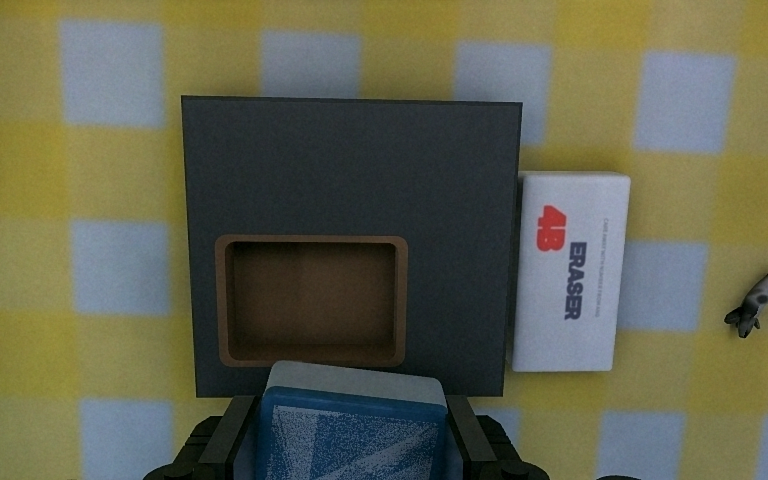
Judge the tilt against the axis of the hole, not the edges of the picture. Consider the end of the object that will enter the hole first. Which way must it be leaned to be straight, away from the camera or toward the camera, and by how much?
Away from the camera, 1.5°
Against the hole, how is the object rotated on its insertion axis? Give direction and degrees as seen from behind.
Clockwise 7.4°
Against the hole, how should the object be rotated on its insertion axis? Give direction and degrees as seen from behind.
Anticlockwise 7.4°
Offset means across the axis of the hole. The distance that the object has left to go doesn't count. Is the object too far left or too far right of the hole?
right
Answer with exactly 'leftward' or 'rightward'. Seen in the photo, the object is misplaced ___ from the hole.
rightward
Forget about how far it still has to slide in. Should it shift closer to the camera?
Yes
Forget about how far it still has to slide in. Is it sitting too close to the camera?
No
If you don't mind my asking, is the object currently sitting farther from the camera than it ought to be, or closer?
farther
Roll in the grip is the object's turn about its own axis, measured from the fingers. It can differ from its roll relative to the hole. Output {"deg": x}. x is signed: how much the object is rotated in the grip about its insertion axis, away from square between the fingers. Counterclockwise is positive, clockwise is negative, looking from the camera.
{"deg": -7.3}
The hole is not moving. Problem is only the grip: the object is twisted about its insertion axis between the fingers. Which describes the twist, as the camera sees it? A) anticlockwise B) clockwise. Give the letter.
B
